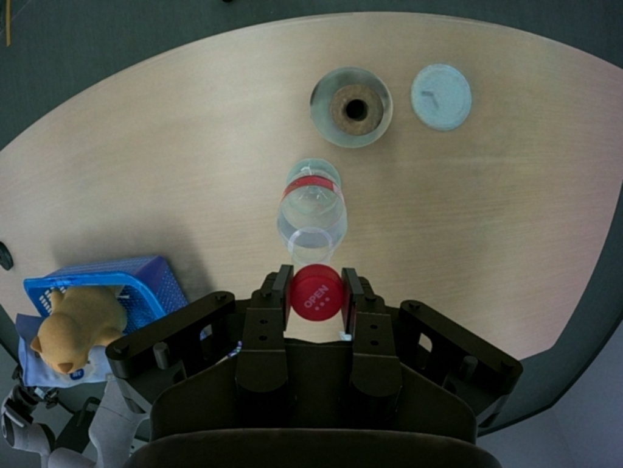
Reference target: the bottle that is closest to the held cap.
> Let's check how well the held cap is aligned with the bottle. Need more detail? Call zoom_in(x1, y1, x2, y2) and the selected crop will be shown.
zoom_in(220, 170, 380, 330)
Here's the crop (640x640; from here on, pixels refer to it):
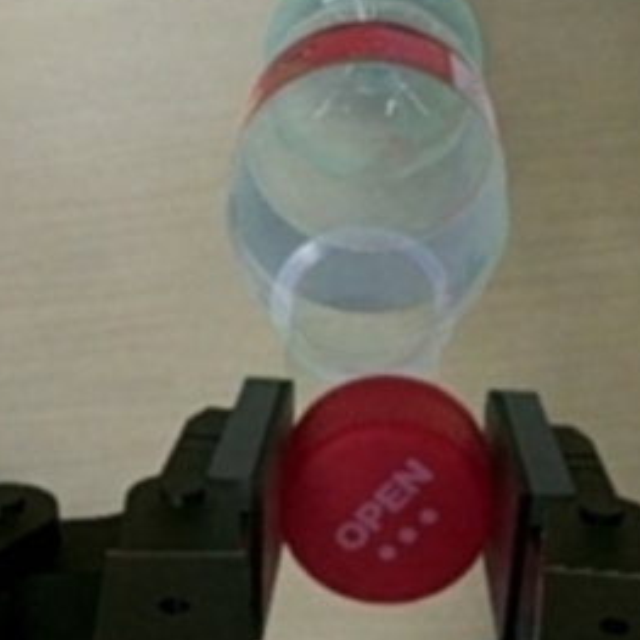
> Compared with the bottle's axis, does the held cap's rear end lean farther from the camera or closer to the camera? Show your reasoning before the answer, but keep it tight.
Leading end at [387, 467]
10 mm back along its center line: [386, 502]
If it were straight, that would be at [386, 516]
The difference has a component of 11.9 px closer to the camera
At about 5.45 px/mm, that's 11.9 / 5.45 = 2.2 mm
Its rear end leans asin(2.2 / 10) = 13° that way, so its leading end points farther from the camera
=> Closer
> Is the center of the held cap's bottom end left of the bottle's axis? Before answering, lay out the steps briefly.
Leading end at [387, 467], bottle at [363, 311]
Gap along the axis ≈ 40.5 mm
Pushed straight on, it lands at [387, 313]
Its miss has a component of 24.2 px right
Scale that way ≈ 5.83 px/mm
Offset = 24.2 / 5.83 = 4.2 mm
=> No
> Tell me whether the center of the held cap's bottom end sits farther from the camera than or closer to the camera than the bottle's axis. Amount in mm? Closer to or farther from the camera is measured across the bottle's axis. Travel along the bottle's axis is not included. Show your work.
Leading end at [387, 467], bottle at [363, 311]
Gap along the axis ≈ 40.5 mm
Pushed straight on, it lands at [387, 313]
Its miss has a component of 2.2 px farther from the camera
Scale that way ≈ 4.91 px/mm
Offset = 2.2 / 4.91 = 0.4 mm
=> Farther, 0.4 mm
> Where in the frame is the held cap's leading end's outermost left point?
[284, 464]
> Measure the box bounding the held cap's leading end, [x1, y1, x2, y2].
[285, 374, 489, 553]
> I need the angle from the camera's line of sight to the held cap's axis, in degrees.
28°
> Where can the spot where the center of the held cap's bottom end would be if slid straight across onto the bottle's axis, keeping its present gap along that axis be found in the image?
[357, 464]
